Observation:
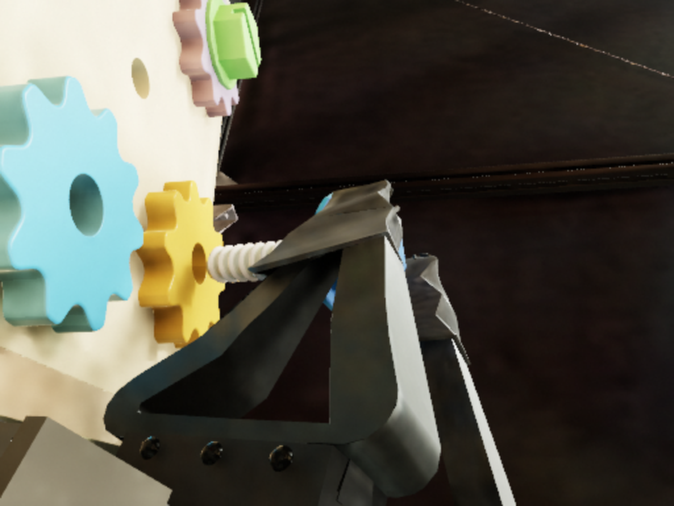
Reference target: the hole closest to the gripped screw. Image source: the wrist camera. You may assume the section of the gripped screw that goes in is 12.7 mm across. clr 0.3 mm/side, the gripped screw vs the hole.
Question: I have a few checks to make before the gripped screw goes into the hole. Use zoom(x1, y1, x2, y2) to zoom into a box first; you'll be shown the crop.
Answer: zoom(150, 180, 290, 320)
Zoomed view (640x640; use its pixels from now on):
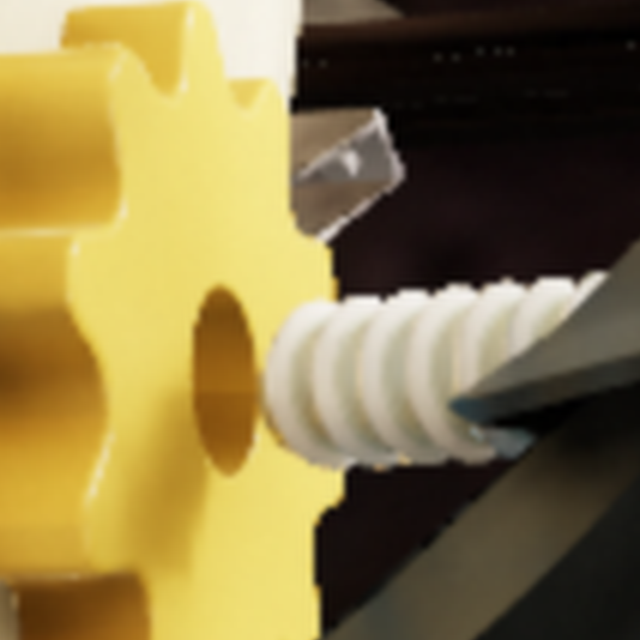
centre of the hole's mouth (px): (227,380)
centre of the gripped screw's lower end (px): (305,378)
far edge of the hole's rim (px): (260,379)
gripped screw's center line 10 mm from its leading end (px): (418,369)
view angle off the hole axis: 70°
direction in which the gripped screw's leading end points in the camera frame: [-0.86, 0.07, 0.50]
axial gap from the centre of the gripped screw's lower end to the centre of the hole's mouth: 7 mm
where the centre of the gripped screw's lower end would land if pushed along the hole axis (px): (206,384)
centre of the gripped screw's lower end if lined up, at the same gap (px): (323,375)
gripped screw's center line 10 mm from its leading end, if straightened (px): (446,370)
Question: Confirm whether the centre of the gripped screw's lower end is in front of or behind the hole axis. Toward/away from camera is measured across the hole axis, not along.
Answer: in front
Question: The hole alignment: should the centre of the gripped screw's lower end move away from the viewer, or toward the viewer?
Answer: away
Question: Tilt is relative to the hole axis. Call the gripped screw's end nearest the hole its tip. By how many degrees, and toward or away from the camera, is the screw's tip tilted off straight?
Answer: 23 degrees, away from the camera.
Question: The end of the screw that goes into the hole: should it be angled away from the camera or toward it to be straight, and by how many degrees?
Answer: Toward the camera, 23°
